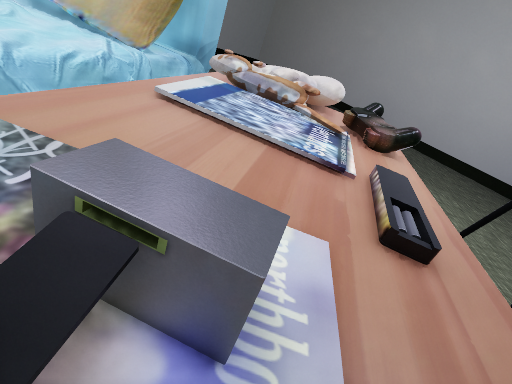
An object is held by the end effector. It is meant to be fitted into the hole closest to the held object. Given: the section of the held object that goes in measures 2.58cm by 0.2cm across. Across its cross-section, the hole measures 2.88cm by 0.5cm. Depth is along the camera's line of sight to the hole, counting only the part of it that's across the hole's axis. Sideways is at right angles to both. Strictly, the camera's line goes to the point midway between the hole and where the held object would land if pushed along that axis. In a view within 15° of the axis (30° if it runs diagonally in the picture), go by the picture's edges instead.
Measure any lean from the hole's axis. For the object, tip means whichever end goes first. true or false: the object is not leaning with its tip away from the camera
true
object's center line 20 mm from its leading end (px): (46, 285)

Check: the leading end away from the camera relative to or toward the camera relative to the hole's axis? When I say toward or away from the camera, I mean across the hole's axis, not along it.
toward

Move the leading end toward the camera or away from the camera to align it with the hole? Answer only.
away
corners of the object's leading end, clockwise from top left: (66, 209), (141, 241), (142, 245), (68, 213)
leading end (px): (103, 227)

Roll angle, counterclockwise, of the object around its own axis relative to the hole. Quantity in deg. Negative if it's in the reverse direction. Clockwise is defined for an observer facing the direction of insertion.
+2

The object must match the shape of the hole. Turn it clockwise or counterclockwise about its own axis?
clockwise
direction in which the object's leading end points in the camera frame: [0.33, -0.62, 0.71]

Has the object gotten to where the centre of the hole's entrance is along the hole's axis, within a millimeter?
no
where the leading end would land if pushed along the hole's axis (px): (121, 215)

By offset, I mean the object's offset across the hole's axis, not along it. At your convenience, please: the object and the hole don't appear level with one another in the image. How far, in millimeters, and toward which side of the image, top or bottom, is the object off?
Toward the top, 2 mm

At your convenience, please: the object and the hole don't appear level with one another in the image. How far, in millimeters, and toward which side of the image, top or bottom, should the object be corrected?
Toward the bottom, 2 mm
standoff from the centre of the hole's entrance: 7 mm
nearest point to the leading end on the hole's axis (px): (102, 236)
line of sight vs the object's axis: 66 degrees
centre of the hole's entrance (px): (119, 224)
